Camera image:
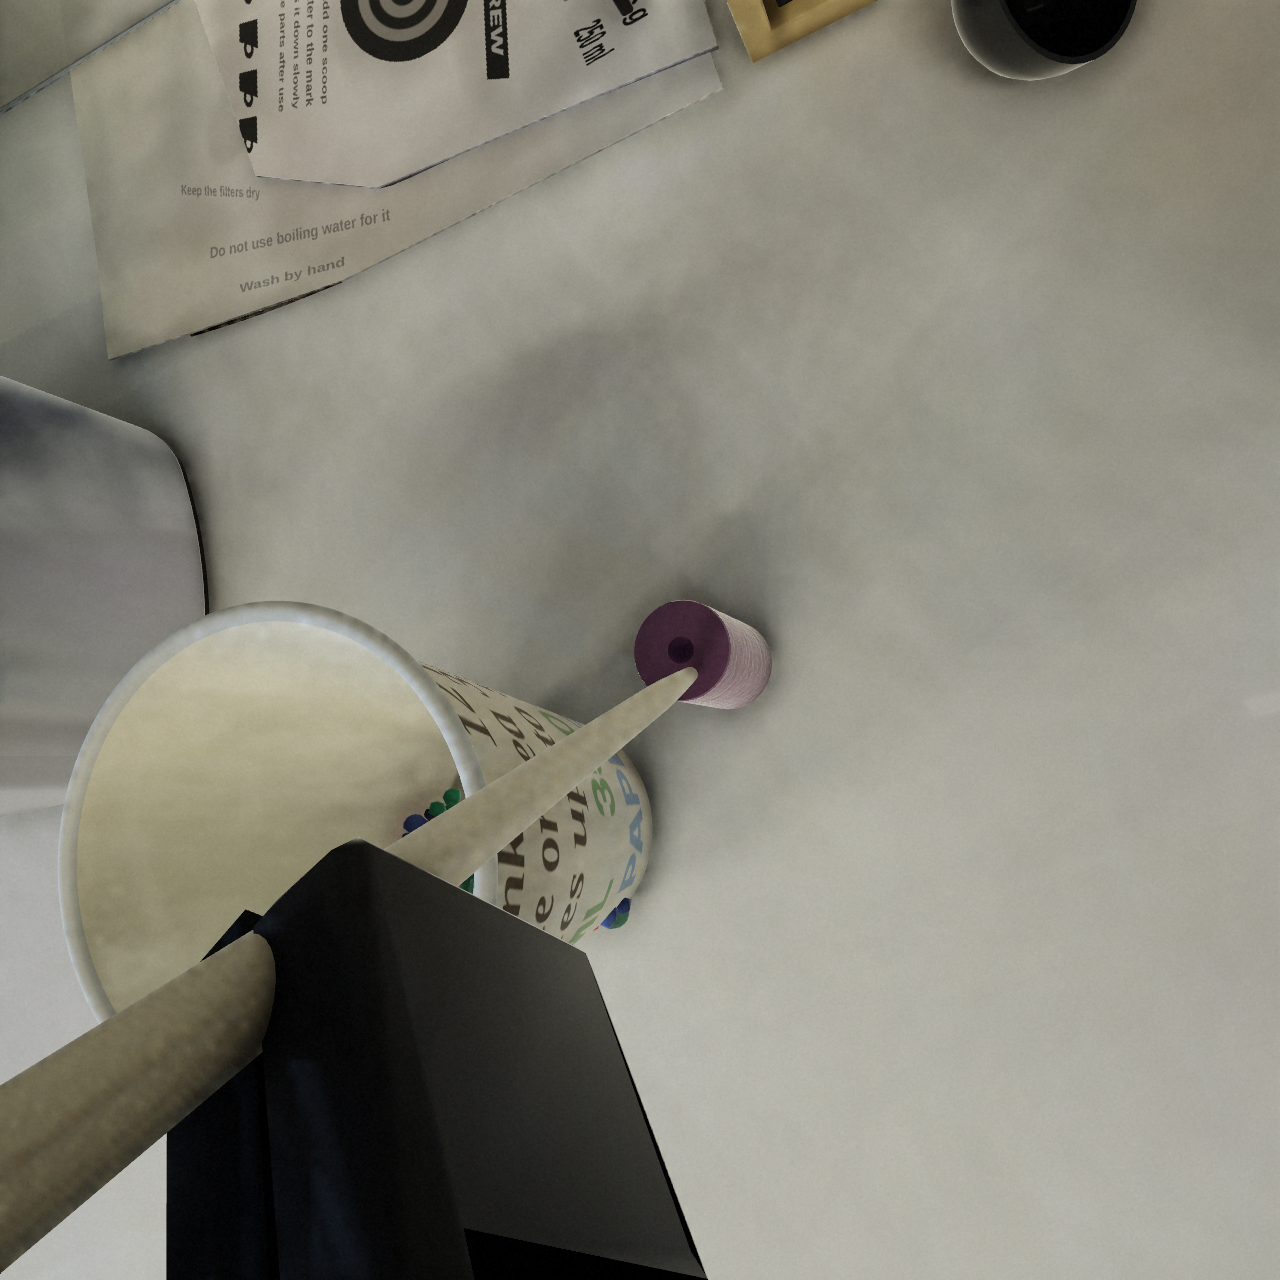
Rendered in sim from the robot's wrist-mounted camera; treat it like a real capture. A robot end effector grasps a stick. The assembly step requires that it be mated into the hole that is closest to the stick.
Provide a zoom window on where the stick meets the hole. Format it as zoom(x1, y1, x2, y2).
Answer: zoom(630, 610, 770, 750)
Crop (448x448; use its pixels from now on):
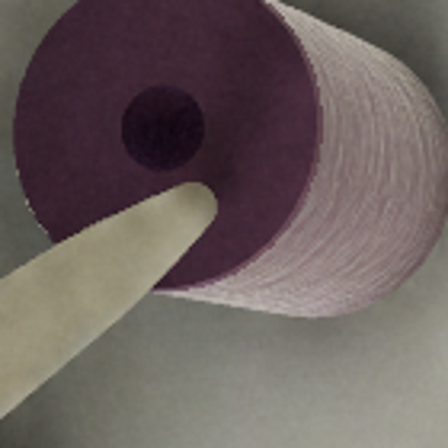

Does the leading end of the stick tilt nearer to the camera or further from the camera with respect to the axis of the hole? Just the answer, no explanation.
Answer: Further

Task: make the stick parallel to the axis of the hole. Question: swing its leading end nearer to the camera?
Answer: Yes

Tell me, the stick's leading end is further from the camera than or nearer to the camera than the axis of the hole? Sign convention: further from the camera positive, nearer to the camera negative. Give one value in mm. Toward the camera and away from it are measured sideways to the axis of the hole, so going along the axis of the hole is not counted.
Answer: -5

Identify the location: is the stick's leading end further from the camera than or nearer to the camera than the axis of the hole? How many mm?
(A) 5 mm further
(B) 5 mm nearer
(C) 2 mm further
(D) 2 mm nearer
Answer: B

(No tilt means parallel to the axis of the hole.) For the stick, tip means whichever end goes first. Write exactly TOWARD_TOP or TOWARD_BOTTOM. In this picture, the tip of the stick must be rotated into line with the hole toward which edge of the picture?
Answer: TOWARD_BOTTOM
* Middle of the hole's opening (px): (162, 128)
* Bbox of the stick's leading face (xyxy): [168, 181, 218, 230]
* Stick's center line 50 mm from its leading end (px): (77, 289)
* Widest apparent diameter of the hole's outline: 88 px
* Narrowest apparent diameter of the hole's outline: 82 px
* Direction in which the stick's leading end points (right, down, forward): [0.17, -0.06, 0.98]
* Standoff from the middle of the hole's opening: 3 mm
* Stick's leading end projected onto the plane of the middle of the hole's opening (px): (208, 209)
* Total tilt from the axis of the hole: 15°
